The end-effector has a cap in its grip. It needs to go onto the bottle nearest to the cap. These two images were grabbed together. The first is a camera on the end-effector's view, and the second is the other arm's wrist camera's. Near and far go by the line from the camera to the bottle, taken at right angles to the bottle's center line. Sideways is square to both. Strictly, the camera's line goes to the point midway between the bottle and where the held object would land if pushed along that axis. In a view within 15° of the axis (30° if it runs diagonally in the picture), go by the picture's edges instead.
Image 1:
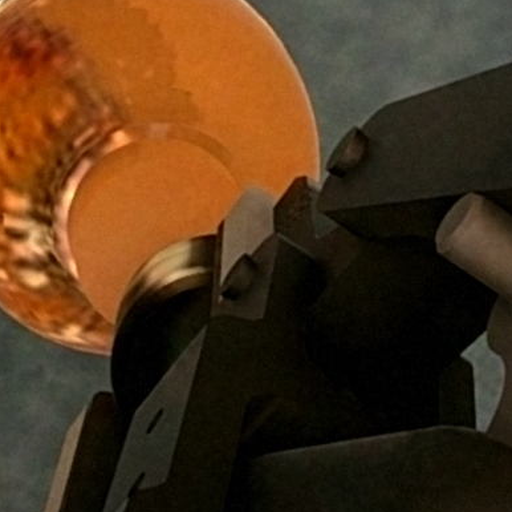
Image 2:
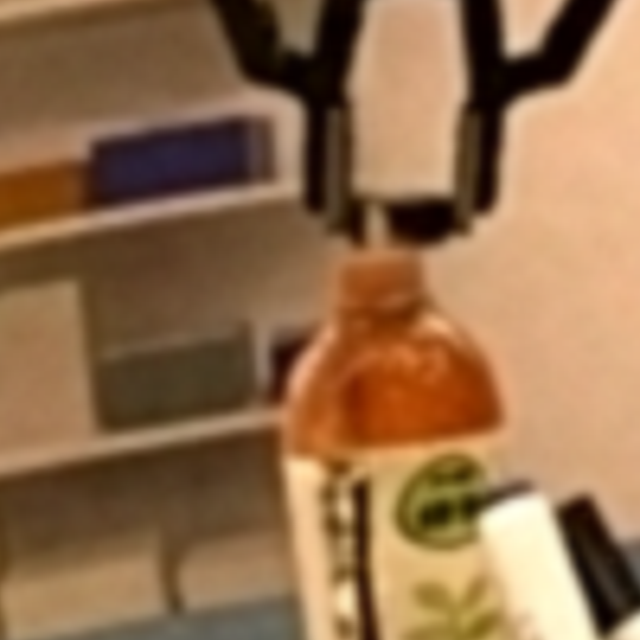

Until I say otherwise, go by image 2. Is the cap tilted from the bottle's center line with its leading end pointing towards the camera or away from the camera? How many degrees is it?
7 degrees away

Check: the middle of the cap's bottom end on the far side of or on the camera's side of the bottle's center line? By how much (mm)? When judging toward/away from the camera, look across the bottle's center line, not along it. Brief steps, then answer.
Image 2: leading end at [399, 243], bottle at [379, 256]
Image 1: leading end at [222, 333], bottle at [167, 252]
Let g be the gap along the axis, d the offset away from image 2's camera, and s the offset to the right in image 2
s ≈ 6.0 mm
In image 2 it looks 3.0 mm out along the axis: 1.0 g + 0.05 d = 3.0
In image 1 it looks 13.4 mm out along the axis: 0.34 g + 0.76 d + 0.55 s = 13.4
Solving: g = 2.4 mm, d = 12.2 mm
=> 12.2 mm to the far side

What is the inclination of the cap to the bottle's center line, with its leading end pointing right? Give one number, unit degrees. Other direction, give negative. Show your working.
Leading end at [399, 243]
10 mm back along its center line: [400, 210]
If it were straight, that would be at [396, 210]
The difference has a component of 3.4 px right
At about 3.44 px/mm, that's 3.4 / 3.44 = 1.0 mm
Its rear end leans asin(1.0 / 10) = 6° that way, so its leading end points left
=> -6

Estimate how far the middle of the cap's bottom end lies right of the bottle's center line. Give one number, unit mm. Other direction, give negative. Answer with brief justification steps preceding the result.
Leading end at [399, 243], bottle at [379, 256]
Gap along the axis ≈ 2.4 mm
Pushed straight on, it lands at [399, 251]
Its miss has a component of 20.6 px right
Scale that way ≈ 3.46 px/mm
Offset = 20.6 / 3.46 = 6.0 mm
=> 6.0
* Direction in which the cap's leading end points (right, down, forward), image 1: [0.04, -0.34, 0.94]
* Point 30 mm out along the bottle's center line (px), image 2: [371, 154]
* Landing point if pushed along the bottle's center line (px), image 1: [219, 327]

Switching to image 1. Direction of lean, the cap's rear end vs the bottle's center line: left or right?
Left

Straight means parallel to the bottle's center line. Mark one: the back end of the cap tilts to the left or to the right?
left
